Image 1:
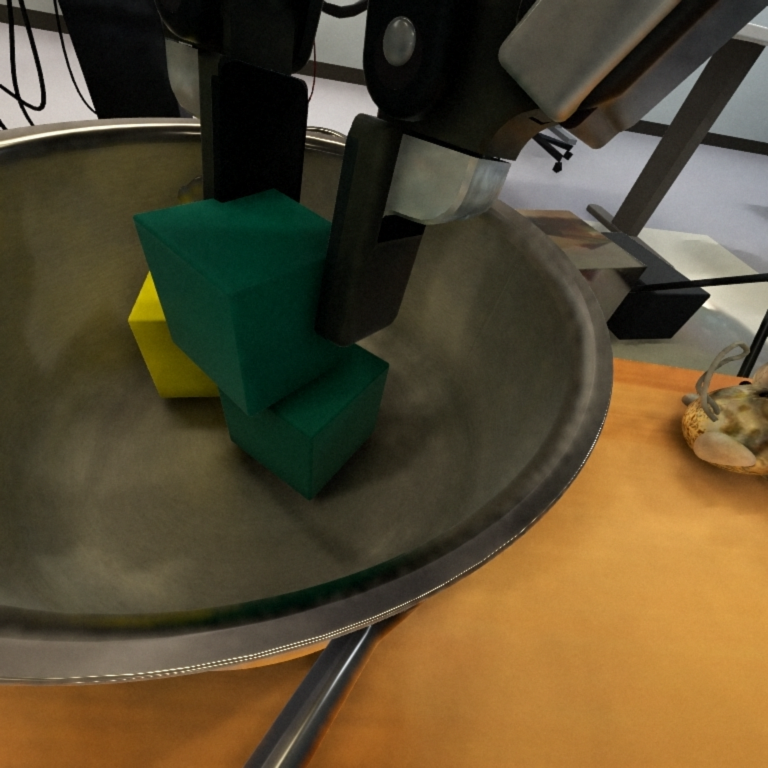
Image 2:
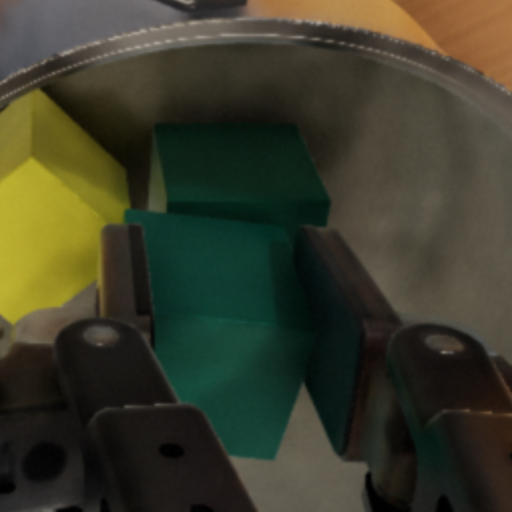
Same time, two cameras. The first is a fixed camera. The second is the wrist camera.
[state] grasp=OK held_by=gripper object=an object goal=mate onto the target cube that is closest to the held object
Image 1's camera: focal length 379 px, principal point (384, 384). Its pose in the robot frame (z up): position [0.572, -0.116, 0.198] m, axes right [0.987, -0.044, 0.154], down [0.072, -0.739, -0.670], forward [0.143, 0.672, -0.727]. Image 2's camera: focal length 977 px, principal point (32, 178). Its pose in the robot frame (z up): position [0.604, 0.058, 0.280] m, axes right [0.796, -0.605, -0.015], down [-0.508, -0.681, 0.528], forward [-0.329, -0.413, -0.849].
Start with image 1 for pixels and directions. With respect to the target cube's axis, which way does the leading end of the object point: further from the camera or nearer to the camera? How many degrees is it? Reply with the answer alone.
Nearer, 0.5°

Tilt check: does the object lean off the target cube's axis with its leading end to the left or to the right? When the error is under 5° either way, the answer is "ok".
ok

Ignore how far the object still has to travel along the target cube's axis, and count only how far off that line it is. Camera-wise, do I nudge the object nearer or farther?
nearer

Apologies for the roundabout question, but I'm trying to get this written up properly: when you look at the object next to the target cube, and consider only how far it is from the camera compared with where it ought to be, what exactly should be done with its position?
Move it closer to the camera

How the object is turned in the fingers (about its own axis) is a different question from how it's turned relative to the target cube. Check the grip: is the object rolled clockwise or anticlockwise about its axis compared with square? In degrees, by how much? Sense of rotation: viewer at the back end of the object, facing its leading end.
Clockwise, 5.5°

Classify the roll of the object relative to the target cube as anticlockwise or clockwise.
Clockwise

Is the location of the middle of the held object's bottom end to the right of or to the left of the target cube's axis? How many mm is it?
Left, 8.9 mm

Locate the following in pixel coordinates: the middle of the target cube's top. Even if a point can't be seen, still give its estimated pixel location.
(306, 364)

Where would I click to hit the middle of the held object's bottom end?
(266, 349)

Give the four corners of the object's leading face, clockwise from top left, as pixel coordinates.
(171, 342), (277, 298), (353, 355), (250, 419)

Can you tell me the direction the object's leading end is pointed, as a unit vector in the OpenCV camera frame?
[-0.16, 0.68, 0.72]

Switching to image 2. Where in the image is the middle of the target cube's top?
(241, 265)

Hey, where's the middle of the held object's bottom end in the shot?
(188, 280)

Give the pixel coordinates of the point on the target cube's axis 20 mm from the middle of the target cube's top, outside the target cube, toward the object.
(261, 337)

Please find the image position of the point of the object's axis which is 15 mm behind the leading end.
(198, 332)

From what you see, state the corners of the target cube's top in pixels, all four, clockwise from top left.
(167, 199), (333, 199), (309, 327), (157, 326)

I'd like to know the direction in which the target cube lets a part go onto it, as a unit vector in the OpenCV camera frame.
[0.01, -0.53, 0.85]

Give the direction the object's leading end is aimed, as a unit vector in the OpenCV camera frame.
[0.02, -0.52, 0.85]

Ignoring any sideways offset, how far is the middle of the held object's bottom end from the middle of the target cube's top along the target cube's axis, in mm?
0.6 mm

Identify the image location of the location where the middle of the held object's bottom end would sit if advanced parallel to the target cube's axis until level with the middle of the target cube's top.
(187, 278)

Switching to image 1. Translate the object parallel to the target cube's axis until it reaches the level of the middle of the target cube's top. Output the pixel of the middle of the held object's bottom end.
(266, 351)

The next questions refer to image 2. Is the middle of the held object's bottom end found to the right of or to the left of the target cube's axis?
Left

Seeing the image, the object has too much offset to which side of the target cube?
The left
